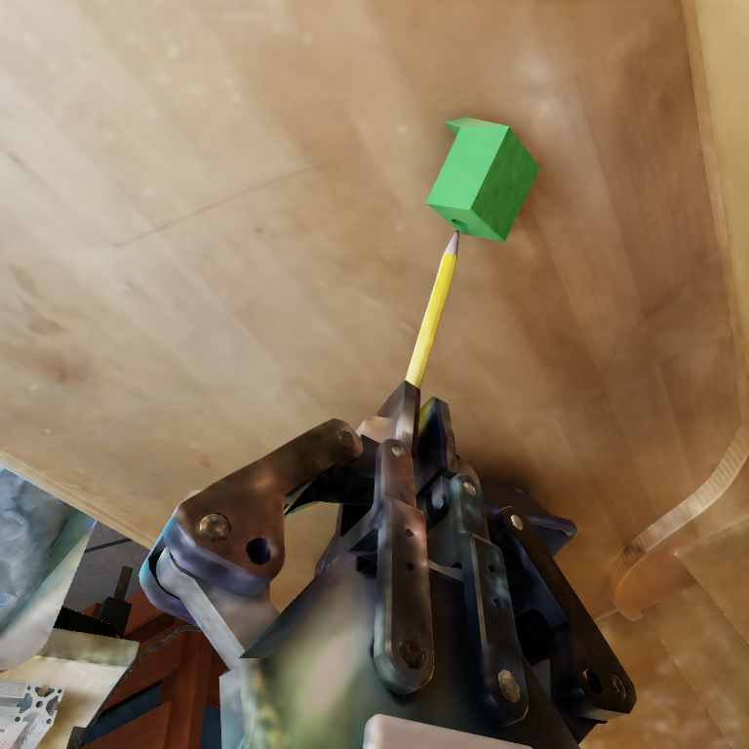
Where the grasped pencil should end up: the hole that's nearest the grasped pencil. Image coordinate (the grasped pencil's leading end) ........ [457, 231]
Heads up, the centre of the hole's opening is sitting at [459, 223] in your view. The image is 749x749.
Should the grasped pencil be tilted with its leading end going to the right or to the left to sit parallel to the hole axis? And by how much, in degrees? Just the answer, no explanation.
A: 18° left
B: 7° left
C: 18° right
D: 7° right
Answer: D
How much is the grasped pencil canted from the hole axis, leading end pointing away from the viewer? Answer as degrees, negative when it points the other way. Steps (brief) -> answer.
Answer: If it were straight, the grasped pencil would be seen about 76° from end-on
It's seen about 51° from end-on
Its tail end leans 76 - 51 = 25° toward the viewer, so its leading end points away from the viewer
=> 25
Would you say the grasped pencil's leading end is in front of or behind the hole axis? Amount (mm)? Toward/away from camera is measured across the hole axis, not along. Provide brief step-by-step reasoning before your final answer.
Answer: Leading end at [457, 231], hole at [459, 223]
Gap along the axis ≈ 2.2 mm
Pushed straight in, it lands at [459, 226]
Its miss has a component of 3.0 px away from the viewer
Scale that way ≈ 0.59 px/mm
Offset = 3.0 / 0.59 = 5.1 mm
=> 5.1 mm behind
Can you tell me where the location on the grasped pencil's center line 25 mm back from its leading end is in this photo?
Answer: [444, 273]
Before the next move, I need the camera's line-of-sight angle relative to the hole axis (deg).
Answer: 75
